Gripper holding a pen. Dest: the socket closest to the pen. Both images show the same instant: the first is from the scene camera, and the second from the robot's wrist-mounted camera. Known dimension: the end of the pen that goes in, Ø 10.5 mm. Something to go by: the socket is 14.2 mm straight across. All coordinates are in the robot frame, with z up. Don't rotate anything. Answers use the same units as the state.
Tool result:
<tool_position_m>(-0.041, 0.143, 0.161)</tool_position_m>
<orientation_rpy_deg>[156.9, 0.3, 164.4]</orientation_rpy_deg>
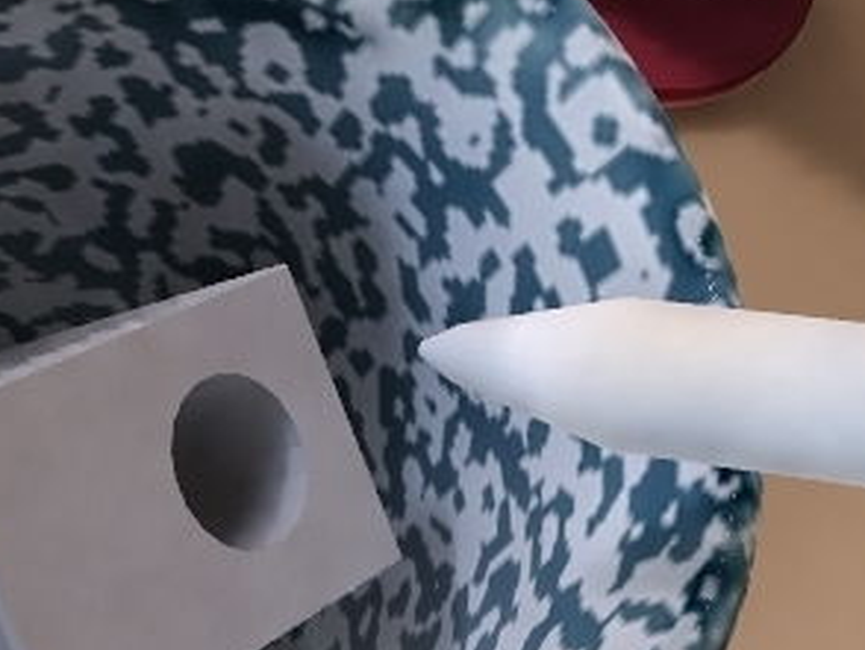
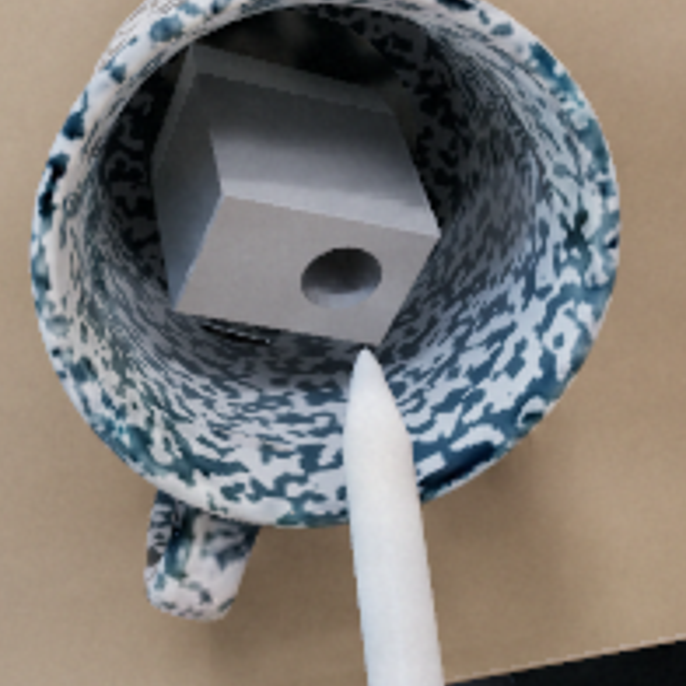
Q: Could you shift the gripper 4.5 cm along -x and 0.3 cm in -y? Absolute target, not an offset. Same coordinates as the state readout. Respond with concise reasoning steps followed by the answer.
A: Now at (-0.041, 0.143, 0.161)
Move by (-0.045, -0.003, 0.000)
x: -0.041 - 0.045 = -0.086
y: 0.143 - 0.003 = 0.140
z: 0.161 + 0.000 = 0.161
=> (-0.086, 0.140, 0.161)
